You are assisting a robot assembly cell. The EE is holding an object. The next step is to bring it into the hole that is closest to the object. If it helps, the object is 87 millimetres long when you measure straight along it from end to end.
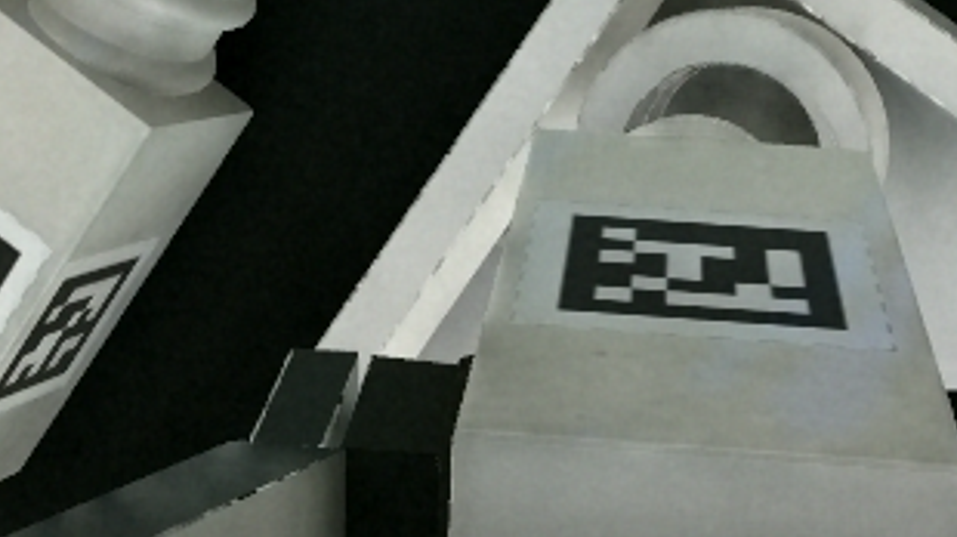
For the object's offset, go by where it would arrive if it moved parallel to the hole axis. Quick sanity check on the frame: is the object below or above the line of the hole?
Below

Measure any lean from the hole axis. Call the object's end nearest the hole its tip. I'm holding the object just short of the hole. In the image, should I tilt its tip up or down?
Down

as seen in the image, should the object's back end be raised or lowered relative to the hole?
it should be raised.

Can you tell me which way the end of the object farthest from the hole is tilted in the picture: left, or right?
Right

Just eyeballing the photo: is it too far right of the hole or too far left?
It's too far left.

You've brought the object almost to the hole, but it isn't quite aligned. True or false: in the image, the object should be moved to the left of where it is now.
False

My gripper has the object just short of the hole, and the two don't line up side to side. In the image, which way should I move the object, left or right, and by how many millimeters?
Right, 3 mm
